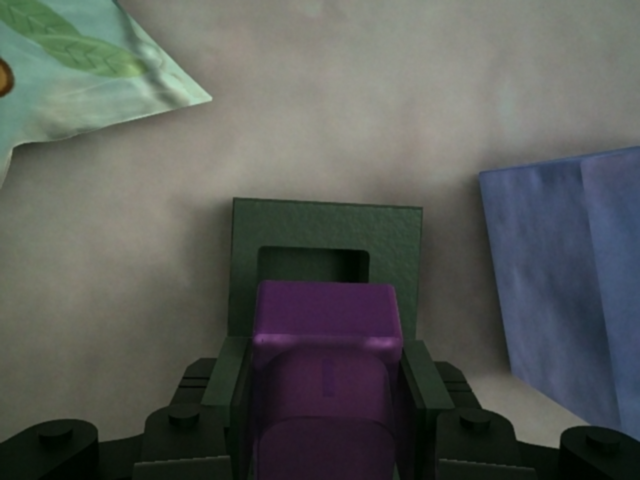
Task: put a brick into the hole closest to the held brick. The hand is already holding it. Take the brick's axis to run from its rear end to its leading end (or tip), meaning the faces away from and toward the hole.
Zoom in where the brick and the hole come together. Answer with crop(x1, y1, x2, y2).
crop(160, 100, 540, 480)
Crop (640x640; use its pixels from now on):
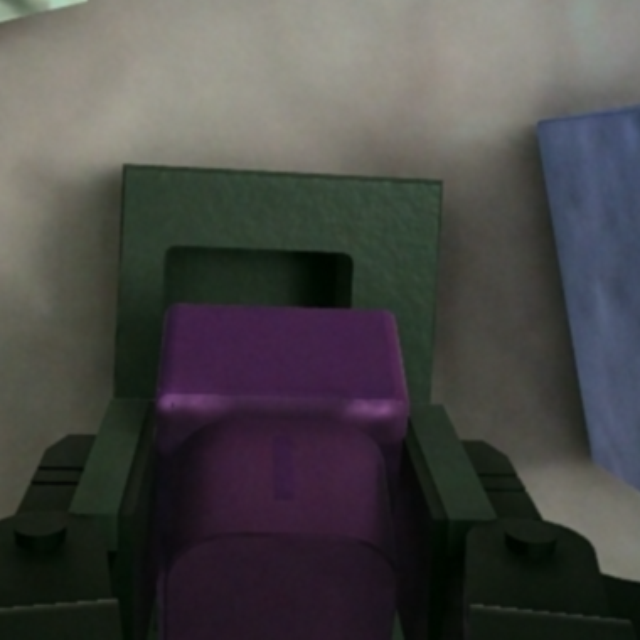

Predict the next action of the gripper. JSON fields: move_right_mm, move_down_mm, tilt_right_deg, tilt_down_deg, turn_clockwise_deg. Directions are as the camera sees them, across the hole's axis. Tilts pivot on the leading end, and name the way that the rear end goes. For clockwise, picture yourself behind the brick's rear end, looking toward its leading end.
{"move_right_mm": -0.5, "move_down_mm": -0.2, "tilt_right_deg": 5, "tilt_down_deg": -29, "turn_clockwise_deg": 2}
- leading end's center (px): [270, 483]
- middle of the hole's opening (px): [250, 442]
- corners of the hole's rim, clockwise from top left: [164, 244], [354, 253], [333, 633], [147, 632]

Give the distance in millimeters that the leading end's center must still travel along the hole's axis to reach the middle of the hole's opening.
Unclear when looking along the axis: probably 21 to 42 mm. A look from the side would help.
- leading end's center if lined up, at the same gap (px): [266, 482]
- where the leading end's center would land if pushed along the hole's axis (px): [253, 443]
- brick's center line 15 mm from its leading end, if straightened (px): [283, 514]
